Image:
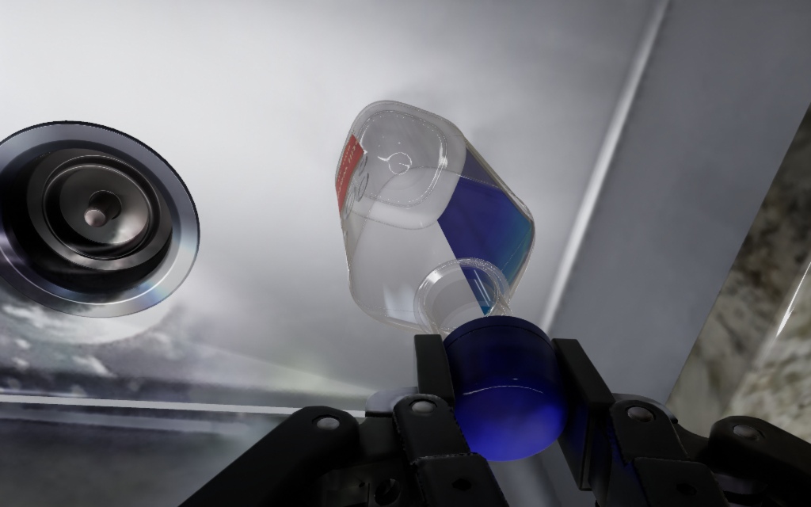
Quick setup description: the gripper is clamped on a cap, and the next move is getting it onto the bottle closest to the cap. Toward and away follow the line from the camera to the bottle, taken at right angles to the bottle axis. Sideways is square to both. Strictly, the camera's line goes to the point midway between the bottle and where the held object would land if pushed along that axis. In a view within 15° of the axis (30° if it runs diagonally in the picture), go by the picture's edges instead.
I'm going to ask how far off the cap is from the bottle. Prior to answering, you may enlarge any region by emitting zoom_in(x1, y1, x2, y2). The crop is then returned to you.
zoom_in(370, 190, 670, 490)
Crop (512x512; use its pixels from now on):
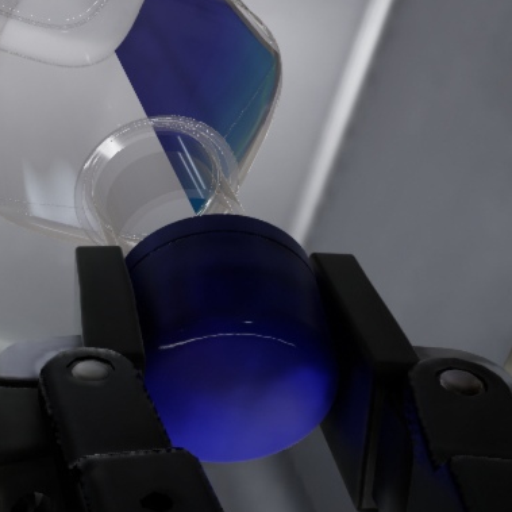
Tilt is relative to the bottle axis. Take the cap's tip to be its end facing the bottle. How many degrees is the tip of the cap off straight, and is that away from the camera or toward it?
4°, toward the camera
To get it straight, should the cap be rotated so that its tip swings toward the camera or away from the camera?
Away from the camera
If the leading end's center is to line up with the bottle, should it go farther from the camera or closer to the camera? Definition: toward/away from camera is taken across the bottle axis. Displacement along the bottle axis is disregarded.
farther
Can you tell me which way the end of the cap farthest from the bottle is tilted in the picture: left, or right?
Left
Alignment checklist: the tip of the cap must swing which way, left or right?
left
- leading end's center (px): [213, 290]
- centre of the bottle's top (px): [184, 251]
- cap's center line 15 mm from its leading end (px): [225, 363]
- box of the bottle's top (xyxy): [113, 188, 254, 310]
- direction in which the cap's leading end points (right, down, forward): [0.00, -0.55, 0.83]
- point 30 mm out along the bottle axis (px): [234, 361]
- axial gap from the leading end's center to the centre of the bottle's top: 20.5 mm
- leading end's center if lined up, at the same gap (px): [216, 323]
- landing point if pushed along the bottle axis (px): [180, 220]
